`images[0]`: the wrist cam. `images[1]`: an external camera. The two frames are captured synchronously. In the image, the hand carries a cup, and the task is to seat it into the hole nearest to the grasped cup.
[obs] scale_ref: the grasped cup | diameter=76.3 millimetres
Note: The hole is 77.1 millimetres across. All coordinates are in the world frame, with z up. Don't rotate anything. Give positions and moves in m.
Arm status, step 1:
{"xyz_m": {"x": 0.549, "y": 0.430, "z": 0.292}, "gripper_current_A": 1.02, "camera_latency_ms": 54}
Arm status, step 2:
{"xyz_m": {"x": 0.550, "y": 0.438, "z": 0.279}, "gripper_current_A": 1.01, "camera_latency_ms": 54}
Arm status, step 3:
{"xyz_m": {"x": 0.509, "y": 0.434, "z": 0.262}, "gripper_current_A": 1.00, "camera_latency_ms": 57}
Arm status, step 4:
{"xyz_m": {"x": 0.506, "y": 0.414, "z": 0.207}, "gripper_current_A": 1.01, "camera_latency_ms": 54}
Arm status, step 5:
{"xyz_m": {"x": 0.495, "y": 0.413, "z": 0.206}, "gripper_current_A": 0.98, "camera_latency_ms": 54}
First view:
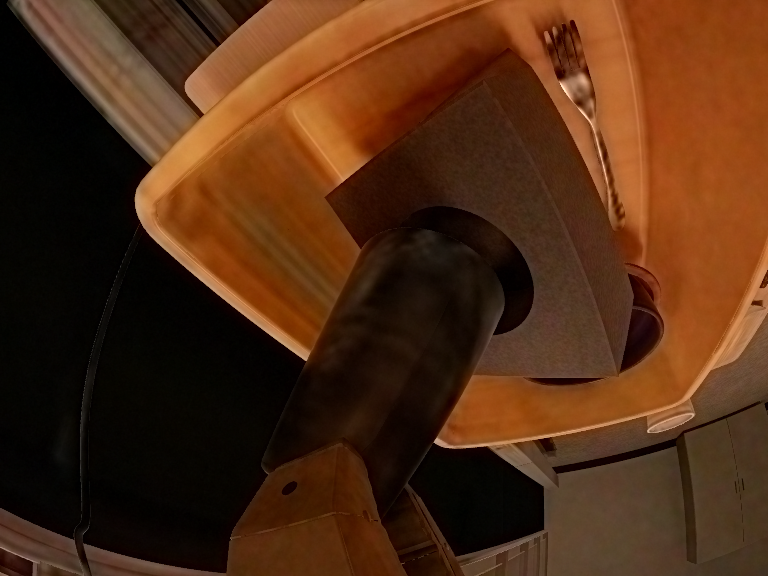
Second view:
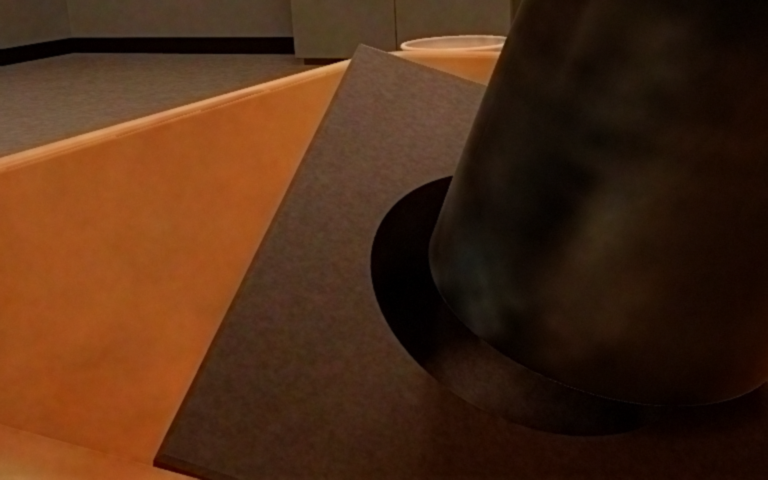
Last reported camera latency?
54 ms

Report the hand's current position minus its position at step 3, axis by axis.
{"x": -0.014, "y": -0.021, "z": -0.056}

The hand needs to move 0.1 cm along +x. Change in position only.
{"x": 0.001, "y": 0.000, "z": 0.000}
